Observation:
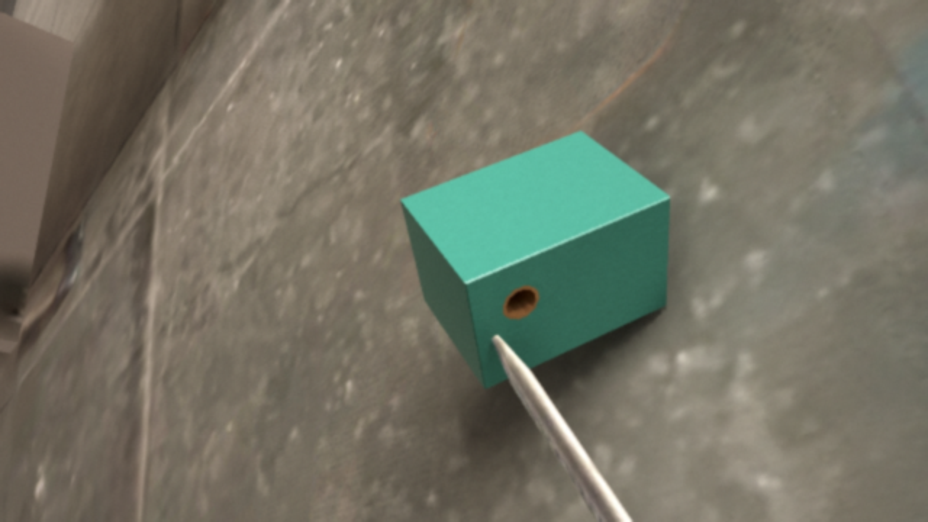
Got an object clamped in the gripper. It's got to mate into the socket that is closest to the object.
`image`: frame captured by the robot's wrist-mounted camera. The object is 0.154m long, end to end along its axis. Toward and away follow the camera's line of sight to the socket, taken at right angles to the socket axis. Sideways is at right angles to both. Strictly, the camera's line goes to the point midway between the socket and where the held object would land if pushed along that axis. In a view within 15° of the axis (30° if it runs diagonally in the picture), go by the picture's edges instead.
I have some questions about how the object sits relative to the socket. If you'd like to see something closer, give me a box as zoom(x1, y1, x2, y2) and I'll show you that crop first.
zoom(410, 260, 580, 430)
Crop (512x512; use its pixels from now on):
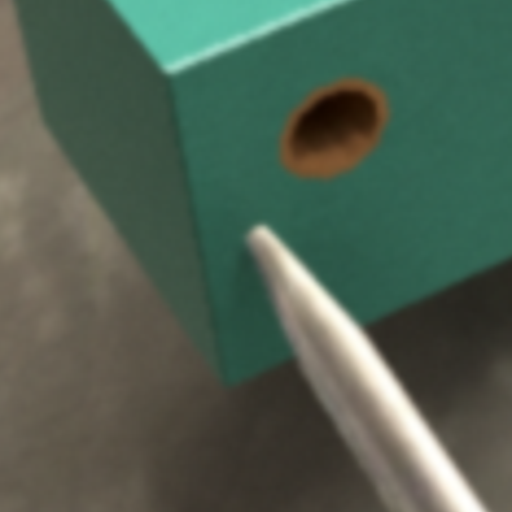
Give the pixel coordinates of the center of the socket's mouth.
[334, 130]
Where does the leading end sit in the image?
[257, 236]
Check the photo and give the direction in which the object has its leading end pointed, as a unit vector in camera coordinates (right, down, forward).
[-0.36, -0.52, 0.78]
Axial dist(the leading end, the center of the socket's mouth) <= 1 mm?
Yes
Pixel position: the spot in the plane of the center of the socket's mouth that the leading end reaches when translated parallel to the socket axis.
[253, 231]
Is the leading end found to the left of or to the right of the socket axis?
Left
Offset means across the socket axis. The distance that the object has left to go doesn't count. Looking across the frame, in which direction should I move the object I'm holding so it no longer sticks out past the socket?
To the right.
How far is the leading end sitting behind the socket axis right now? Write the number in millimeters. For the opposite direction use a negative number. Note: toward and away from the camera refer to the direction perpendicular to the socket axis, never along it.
3
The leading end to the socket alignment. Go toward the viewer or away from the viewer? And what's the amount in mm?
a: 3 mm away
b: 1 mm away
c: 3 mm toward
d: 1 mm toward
c
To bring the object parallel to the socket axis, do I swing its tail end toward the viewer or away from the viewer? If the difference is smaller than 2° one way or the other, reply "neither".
Away
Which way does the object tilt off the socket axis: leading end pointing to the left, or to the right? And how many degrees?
2.6° right
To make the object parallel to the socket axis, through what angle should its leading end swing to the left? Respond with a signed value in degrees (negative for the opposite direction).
2.6
